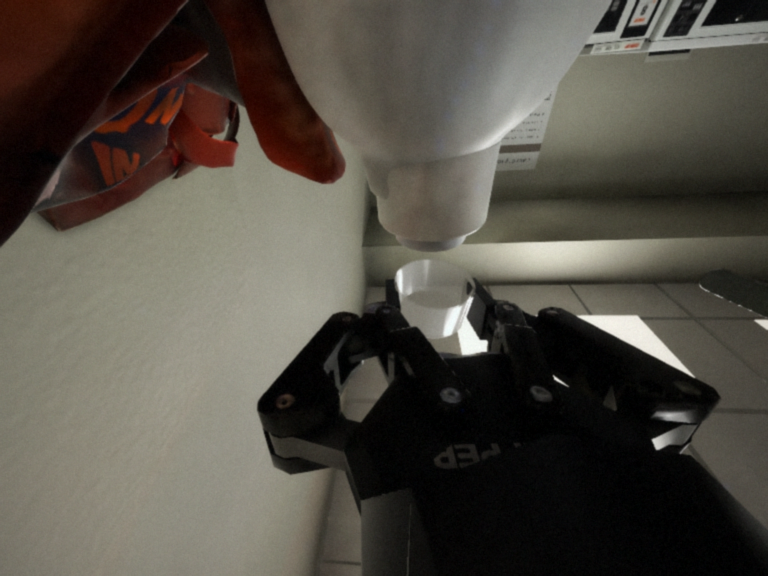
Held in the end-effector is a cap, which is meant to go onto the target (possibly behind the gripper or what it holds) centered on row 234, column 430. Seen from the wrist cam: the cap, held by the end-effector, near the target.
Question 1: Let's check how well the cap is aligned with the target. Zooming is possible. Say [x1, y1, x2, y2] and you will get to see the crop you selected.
[360, 180, 520, 340]
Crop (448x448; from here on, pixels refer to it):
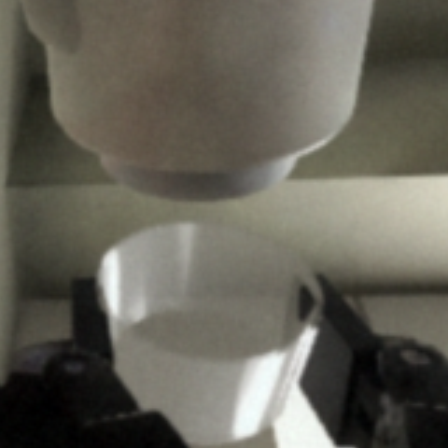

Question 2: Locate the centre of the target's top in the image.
(196, 151)

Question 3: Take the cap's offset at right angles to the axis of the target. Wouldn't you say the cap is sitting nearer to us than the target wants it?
Yes

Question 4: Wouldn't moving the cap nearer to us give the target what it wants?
No

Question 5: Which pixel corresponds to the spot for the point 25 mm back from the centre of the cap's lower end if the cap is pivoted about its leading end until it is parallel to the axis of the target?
(202, 370)

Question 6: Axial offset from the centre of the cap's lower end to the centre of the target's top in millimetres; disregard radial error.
20.6 mm

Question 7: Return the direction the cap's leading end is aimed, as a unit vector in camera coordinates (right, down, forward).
[0.00, -0.76, -0.65]

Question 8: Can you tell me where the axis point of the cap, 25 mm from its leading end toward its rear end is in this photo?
(195, 368)

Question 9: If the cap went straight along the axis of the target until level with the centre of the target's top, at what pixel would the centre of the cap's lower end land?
(213, 197)

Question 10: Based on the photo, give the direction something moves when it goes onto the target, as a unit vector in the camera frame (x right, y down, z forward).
[-0.06, -0.77, -0.63]

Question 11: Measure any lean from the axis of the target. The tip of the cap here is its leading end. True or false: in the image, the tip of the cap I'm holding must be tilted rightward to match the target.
False

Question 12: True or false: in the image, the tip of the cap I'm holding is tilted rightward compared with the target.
True

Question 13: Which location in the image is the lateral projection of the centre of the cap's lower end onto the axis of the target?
(192, 234)

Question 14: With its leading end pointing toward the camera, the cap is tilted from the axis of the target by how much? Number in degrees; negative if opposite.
1.0

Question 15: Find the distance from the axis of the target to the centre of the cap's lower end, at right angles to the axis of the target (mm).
18.3 mm
